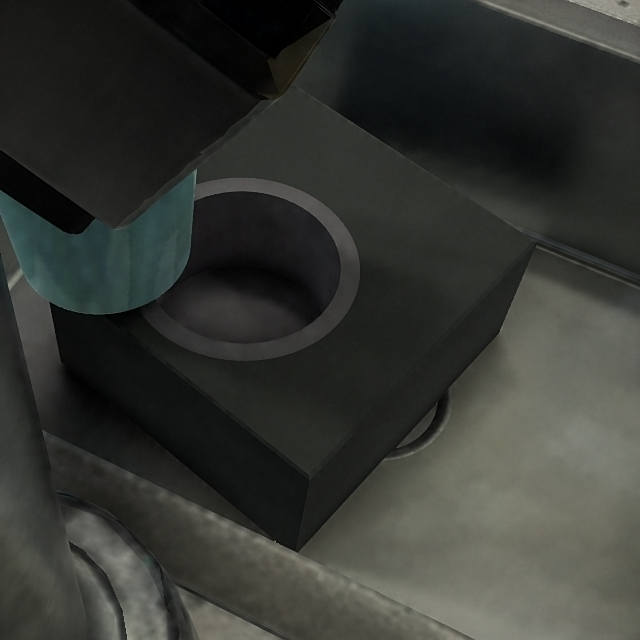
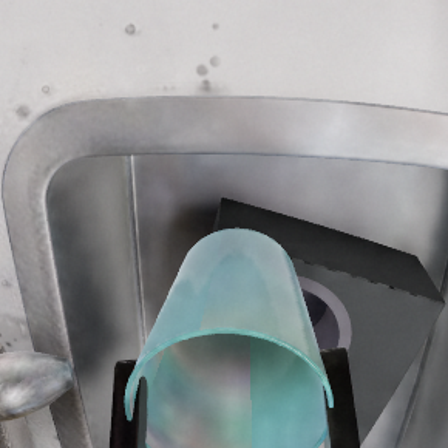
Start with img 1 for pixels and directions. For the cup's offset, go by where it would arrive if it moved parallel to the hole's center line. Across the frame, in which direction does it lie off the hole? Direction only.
left
